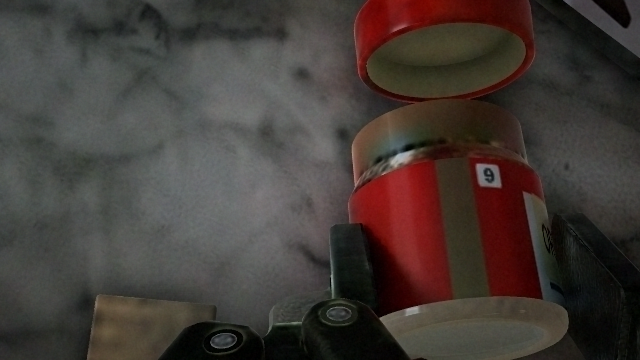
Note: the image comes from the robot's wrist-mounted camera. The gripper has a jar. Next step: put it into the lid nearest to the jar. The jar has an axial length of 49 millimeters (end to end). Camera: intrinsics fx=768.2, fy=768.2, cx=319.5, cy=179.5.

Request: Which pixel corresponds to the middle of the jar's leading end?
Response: (435, 143)
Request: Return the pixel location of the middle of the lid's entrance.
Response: (445, 66)
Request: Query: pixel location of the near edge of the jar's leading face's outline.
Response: (429, 100)
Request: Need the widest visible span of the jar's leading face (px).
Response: 171
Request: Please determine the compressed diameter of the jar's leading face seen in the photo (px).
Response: 79
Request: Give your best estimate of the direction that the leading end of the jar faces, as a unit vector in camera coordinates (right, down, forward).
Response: [-0.06, -0.90, 0.44]
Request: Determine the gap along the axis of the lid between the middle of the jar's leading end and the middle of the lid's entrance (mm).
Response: 20.6
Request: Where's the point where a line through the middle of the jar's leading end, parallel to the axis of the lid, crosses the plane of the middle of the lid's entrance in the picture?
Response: (428, 67)
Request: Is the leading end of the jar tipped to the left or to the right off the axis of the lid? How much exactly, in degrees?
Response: 2° left
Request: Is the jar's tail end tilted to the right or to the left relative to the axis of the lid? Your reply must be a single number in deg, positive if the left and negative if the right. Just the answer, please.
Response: -2
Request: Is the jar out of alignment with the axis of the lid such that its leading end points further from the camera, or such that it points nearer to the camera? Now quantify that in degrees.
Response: 6° further
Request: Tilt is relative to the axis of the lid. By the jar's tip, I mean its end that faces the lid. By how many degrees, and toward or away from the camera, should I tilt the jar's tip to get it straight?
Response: 6 degrees, toward the camera.
